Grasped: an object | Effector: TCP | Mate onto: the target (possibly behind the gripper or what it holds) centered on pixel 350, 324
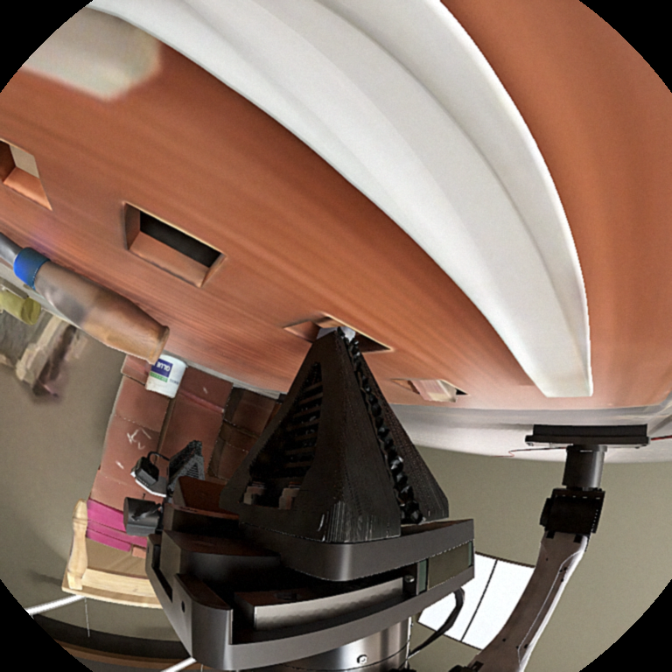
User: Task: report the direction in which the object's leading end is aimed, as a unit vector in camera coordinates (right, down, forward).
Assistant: [0.32, -0.91, 0.25]

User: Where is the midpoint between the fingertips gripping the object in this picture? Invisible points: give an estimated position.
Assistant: [333, 338]

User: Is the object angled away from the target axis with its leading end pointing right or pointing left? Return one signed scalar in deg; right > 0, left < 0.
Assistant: 4

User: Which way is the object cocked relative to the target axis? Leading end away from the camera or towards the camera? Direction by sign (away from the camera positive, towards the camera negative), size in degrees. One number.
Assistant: -4

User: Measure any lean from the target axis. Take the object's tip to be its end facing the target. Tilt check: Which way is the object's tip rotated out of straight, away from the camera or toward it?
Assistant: The tip is rotated 4° toward the camera.

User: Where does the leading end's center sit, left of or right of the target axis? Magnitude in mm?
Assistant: 5 mm left

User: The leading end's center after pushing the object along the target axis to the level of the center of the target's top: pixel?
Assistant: [340, 321]

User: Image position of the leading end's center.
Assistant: [338, 329]

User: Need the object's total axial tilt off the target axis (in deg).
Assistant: 5
